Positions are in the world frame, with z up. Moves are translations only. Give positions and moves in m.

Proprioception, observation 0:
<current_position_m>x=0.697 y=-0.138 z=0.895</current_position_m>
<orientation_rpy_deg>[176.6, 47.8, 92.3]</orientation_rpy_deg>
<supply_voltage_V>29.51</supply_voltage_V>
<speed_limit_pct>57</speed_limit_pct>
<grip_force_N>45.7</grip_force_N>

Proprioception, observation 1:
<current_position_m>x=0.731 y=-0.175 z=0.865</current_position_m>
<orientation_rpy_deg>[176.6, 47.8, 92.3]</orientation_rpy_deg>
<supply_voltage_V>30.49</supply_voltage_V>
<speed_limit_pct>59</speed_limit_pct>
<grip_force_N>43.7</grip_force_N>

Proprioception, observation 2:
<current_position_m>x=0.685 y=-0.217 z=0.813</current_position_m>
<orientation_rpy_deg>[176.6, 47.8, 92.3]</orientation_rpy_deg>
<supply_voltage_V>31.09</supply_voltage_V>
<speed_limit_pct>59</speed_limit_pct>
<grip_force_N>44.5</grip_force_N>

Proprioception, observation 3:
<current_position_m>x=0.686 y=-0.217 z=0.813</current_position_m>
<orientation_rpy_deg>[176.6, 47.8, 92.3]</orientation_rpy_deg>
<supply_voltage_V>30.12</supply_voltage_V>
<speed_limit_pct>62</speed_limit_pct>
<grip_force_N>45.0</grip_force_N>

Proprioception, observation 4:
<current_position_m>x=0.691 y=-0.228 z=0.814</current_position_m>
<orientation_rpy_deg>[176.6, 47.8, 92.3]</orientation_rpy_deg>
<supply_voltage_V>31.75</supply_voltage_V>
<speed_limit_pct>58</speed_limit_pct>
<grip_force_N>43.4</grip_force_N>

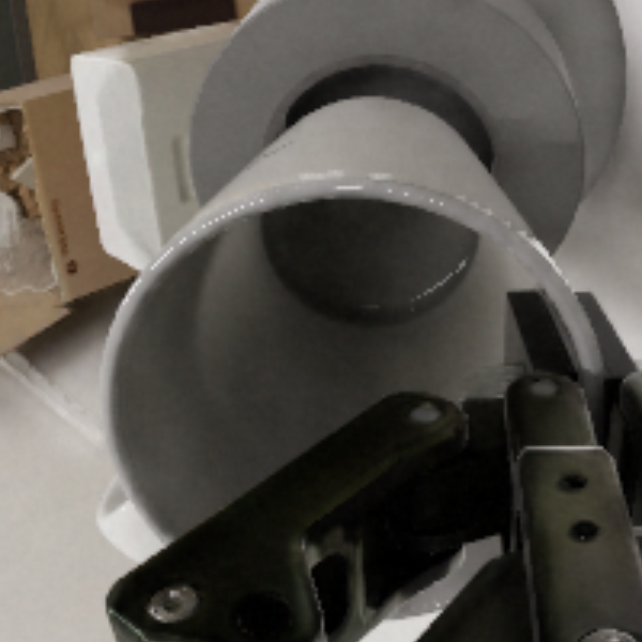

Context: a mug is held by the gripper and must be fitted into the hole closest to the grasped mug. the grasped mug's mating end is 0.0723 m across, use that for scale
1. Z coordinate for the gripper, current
0.814
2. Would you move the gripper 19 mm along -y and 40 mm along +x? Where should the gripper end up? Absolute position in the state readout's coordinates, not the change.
x=0.731 y=-0.247 z=0.814
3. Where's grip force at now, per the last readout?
43.4 N
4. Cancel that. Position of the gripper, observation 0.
x=0.697 y=-0.138 z=0.895
